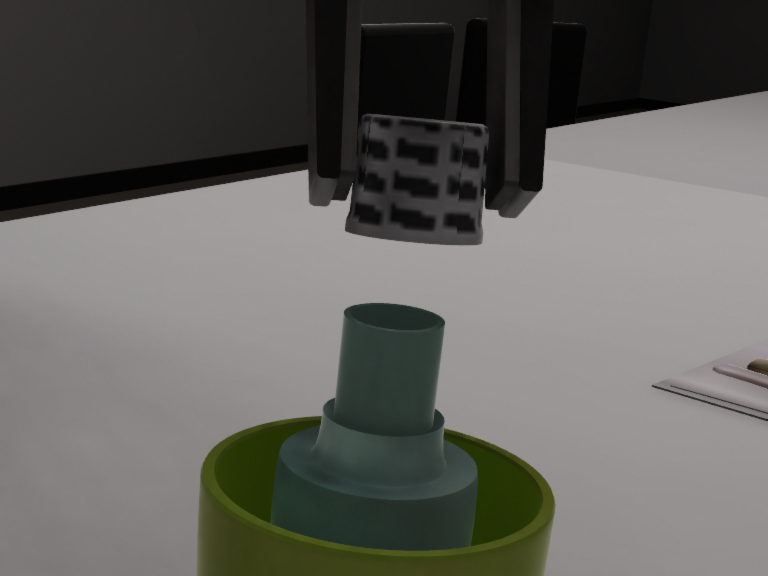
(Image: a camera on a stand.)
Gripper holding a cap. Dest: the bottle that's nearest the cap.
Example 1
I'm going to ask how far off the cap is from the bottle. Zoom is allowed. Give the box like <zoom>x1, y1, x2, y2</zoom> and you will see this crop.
<zoom>220, 20, 570, 370</zoom>
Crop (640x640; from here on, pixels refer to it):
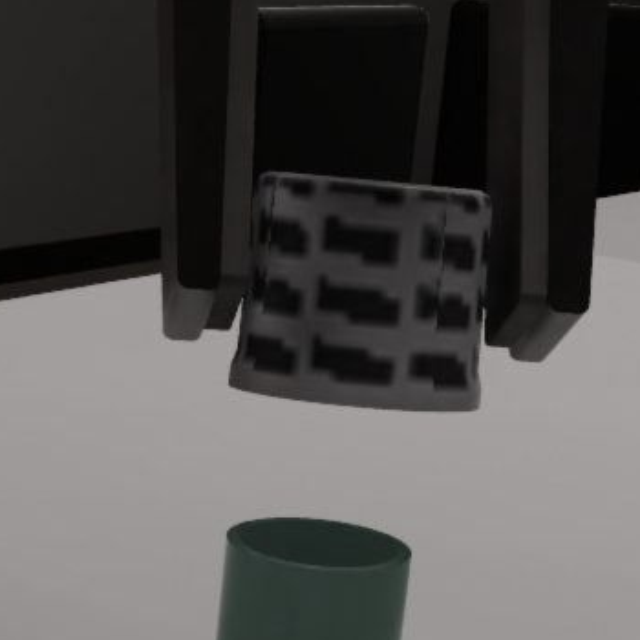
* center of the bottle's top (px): (319, 542)
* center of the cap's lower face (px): (354, 395)
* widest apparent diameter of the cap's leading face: 252 px
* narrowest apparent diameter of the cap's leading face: 21 px
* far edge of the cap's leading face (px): (354, 385)
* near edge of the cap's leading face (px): (353, 406)
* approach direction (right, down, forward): [-0.10, 0.96, 0.24]
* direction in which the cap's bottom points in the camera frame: [-0.09, 0.99, 0.13]
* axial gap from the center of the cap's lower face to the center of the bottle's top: 15.0 mm
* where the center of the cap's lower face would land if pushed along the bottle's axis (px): (340, 528)
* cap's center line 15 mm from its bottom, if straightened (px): (368, 259)
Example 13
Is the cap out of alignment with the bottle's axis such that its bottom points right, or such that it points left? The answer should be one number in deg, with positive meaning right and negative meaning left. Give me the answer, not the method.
0.5
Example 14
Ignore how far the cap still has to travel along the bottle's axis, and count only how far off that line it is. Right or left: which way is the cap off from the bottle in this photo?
It's off to the right.
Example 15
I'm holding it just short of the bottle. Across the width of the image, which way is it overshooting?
To the right.
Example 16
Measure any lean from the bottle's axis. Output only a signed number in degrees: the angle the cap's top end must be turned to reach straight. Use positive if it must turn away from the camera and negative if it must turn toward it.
-6.9
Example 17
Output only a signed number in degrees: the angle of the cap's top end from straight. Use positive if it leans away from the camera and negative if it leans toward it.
6.9
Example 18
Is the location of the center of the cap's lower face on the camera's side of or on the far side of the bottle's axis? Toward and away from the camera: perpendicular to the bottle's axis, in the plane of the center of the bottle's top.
far side
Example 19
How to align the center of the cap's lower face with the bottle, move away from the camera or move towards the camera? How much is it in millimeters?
6.6 mm towards
